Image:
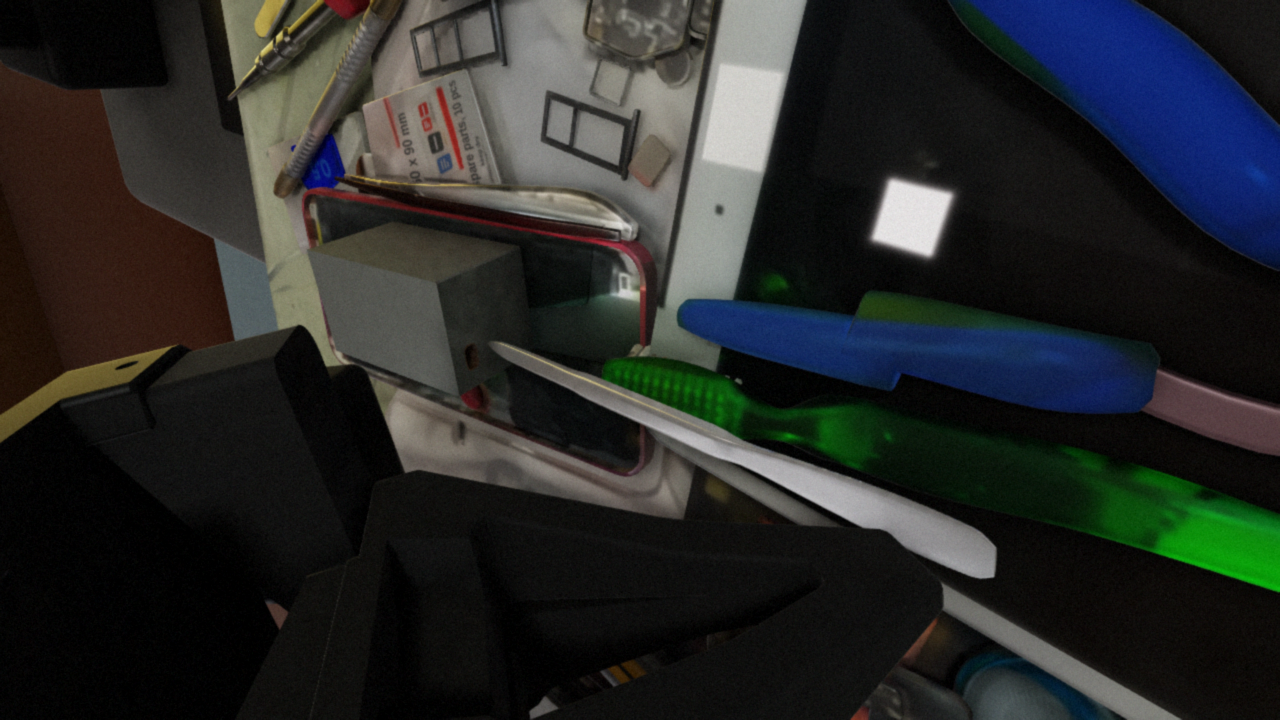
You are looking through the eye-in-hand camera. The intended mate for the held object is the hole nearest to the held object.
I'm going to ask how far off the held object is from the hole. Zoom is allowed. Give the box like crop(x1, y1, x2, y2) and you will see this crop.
crop(450, 290, 570, 410)
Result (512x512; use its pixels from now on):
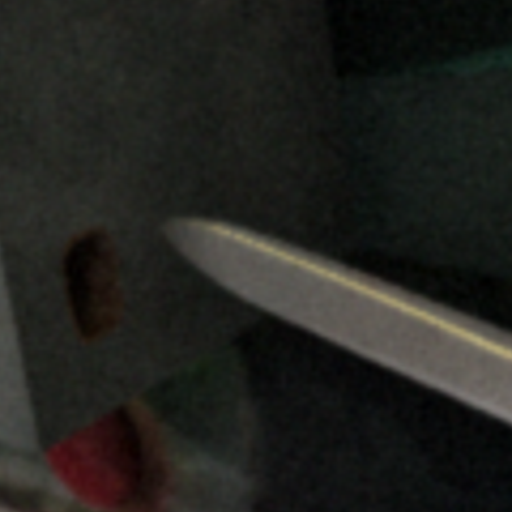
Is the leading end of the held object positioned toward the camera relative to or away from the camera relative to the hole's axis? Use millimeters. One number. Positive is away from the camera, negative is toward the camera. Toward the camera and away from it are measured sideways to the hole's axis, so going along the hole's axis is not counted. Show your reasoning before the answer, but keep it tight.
Leading end at [165, 229], hole at [93, 285]
Gap along the axis ≈ 1.0 mm
Pushed straight in, it lands at [154, 225]
Its miss has a component of 40.0 px away from the camera
Scale that way ≈ 10.16 px/mm
Offset = 40.0 / 10.16 = 3.9 mm
=> 3.9
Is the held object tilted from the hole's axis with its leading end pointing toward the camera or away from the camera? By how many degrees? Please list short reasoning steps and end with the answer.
Leading end at [165, 229]
30 mm back along its center line: [380, 321]
If it were straight, that would be at [489, 328]
The difference has a component of 87.6 px toward the camera
At about 9.66 px/mm, that's 87.6 / 9.66 = 9.1 mm
Its back end leans asin(9.1 / 30) = 18° that way, so its leading end points away from the camera
=> away, 18 degrees
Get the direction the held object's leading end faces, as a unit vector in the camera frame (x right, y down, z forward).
[-0.62, -0.21, 0.75]
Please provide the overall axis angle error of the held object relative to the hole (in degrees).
18 degrees
